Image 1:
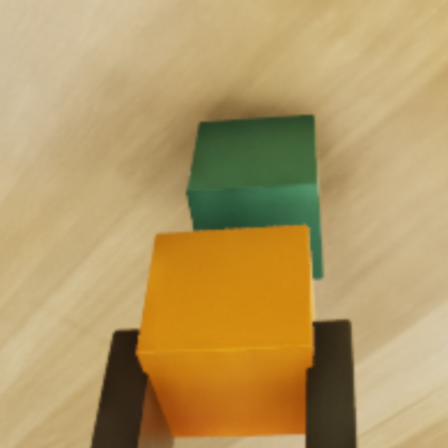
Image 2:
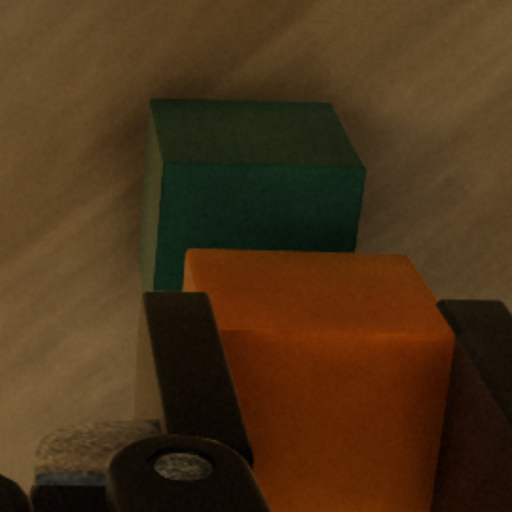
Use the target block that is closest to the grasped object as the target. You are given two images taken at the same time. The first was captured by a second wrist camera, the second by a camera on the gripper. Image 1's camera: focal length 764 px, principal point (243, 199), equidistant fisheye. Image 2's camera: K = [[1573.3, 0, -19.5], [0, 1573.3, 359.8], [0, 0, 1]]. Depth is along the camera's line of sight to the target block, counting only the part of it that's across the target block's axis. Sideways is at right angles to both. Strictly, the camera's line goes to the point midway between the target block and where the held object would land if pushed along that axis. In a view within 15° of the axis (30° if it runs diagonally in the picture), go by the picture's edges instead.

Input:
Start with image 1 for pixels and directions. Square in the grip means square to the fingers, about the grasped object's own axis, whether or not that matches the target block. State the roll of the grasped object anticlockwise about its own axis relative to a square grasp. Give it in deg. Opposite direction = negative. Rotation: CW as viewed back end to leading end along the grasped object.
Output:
0
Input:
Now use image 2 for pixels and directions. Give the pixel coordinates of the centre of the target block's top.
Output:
(255, 258)
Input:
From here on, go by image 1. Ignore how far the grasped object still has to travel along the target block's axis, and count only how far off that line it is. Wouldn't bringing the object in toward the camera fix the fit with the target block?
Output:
No
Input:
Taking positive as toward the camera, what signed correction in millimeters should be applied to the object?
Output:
-4.5 mm
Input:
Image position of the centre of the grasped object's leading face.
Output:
(239, 278)
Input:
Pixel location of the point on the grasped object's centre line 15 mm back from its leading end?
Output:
(236, 345)
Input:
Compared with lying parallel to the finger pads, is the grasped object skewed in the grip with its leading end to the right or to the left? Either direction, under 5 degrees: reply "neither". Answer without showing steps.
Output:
neither
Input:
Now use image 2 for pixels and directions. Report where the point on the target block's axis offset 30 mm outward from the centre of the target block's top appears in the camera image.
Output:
(290, 370)
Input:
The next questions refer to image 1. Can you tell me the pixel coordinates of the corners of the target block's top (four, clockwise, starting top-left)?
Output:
(184, 191), (318, 183), (324, 281), (203, 286)
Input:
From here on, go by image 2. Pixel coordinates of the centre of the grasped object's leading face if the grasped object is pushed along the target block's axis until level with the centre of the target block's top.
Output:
(268, 293)
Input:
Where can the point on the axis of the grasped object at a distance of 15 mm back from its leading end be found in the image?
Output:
(306, 404)
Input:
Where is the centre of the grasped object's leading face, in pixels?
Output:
(286, 352)
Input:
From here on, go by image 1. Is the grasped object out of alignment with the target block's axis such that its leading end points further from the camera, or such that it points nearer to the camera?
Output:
Nearer
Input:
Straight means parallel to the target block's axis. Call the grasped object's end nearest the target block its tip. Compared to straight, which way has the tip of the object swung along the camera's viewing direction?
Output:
Toward the camera
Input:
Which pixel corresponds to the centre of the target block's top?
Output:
(257, 238)
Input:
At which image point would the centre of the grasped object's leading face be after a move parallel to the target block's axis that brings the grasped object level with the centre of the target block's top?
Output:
(244, 220)
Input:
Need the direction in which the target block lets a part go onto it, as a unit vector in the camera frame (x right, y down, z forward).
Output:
[0.05, -0.62, 0.78]
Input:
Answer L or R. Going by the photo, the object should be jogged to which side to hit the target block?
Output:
R
